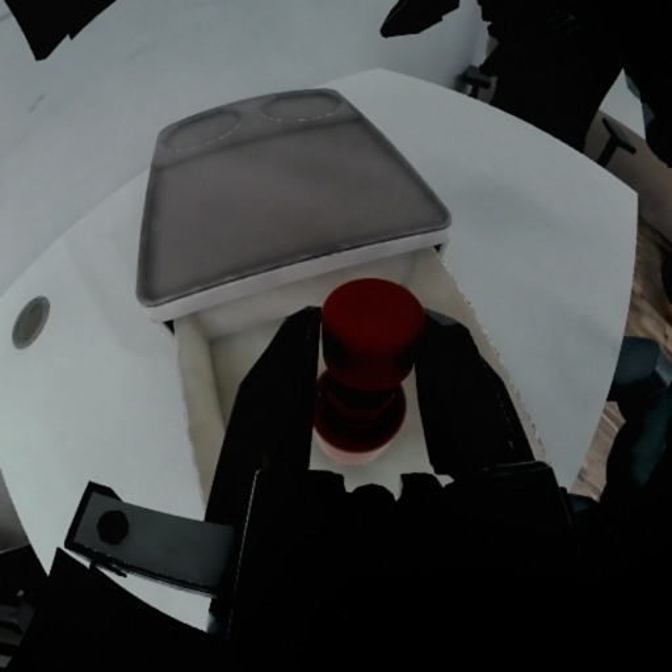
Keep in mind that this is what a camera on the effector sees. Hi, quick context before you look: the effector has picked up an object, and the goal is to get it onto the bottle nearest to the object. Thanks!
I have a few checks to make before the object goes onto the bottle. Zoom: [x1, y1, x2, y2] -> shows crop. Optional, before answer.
[290, 270, 470, 450]
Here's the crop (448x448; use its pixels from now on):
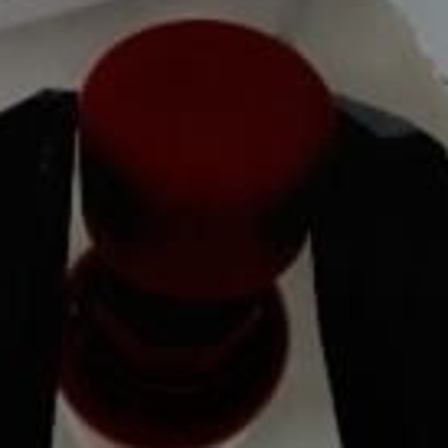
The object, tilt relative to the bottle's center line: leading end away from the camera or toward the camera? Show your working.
If it were straight, the object would be seen about 25° from end-on
It's seen about 38° from end-on
Its top leans 38 - 25 = 13° away from the camera, so its leading end points toward the camera
Answer: Toward
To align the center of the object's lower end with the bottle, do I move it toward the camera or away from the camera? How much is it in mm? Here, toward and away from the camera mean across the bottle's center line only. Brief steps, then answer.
Leading end at (196, 203), bottle at (182, 261)
Gap along the axis ≈ 5.7 mm
Pushed straight on, it lands at (193, 221)
Its miss has a component of 41.1 px away from the camera
Scale that way ≈ 6.76 px/mm
Offset = 41.1 / 6.76 = 6.1 mm
Answer: Toward, 6.1 mm
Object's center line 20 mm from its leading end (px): (211, 96)
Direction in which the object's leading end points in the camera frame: [-0.01, 0.65, 0.76]
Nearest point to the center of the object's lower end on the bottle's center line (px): (185, 245)
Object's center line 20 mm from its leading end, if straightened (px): (210, 127)
